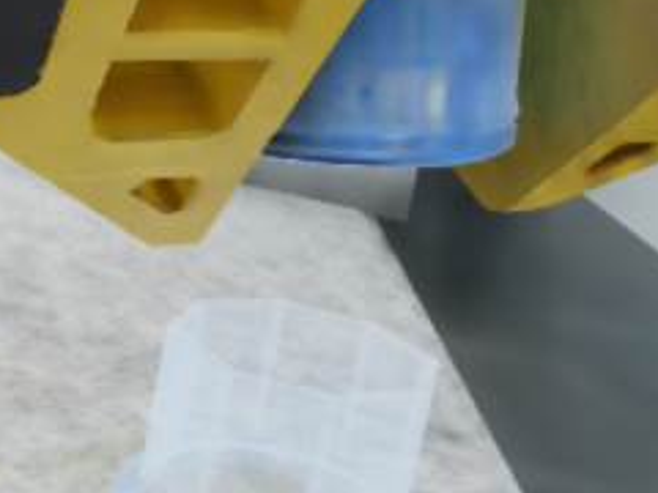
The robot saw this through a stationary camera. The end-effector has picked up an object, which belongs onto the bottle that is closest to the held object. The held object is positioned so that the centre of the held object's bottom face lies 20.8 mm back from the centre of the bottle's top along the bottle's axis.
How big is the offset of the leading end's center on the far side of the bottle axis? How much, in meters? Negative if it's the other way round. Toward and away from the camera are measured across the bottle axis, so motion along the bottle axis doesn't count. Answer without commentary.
0.0015
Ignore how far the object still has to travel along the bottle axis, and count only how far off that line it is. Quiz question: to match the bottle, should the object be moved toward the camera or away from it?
Toward it
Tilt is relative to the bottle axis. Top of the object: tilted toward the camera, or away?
Toward
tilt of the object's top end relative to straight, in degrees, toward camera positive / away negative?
+3°
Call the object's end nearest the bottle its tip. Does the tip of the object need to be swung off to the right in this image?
No.
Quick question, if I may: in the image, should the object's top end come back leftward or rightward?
It should come back 6° rightward.
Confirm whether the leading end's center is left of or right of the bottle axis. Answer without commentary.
left
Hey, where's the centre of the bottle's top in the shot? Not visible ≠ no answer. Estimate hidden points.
x=305, y=344
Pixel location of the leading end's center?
x=336, y=128
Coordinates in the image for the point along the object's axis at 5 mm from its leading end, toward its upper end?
x=341, y=75
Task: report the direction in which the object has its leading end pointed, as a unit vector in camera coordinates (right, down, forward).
[-0.05, 0.97, 0.25]
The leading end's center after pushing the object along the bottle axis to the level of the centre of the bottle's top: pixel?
x=295, y=337
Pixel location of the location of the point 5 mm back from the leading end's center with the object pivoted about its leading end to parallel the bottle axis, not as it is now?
x=347, y=75
